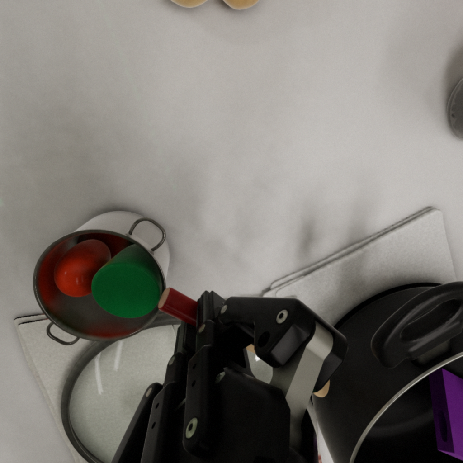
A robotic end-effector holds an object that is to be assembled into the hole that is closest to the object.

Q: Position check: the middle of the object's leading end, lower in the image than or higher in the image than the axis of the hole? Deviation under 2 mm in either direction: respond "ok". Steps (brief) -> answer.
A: Leading end at [328, 382], hole at [442, 424]
Gap along the axis ≈ 165.7 mm
Pushed straight in, it lands at [443, 434]
Its miss has a component of 9.1 px down in the image
Scale that way ≈ 1.02 px/mm
Offset = 9.1 / 1.02 = 8.9 mm
Final answer: lower
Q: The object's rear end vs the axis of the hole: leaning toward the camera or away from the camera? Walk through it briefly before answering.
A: If it were straight, the object would be seen about 46° from end-on
It's seen about 33° from end-on
Its rear end leans 46 - 33 = 13° toward the camera, so its leading end points away from the camera
Final answer: toward
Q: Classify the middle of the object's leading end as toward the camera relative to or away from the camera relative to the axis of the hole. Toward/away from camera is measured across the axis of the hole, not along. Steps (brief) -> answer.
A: Leading end at [328, 382], hole at [442, 424]
Gap along the axis ≈ 165.7 mm
Pushed straight in, it lands at [443, 434]
Its miss has a component of 1.6 px toward the camera
Scale that way ≈ 1.1 px/mm
Offset = 1.6 / 1.1 = 1.5 mm
Final answer: toward
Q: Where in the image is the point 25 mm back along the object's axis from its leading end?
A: [312, 374]
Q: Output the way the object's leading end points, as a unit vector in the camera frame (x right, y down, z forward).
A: [0.71, 0.53, 0.45]
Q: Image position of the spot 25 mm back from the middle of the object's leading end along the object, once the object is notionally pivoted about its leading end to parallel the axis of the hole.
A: [307, 373]
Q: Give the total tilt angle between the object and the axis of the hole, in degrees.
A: 13°
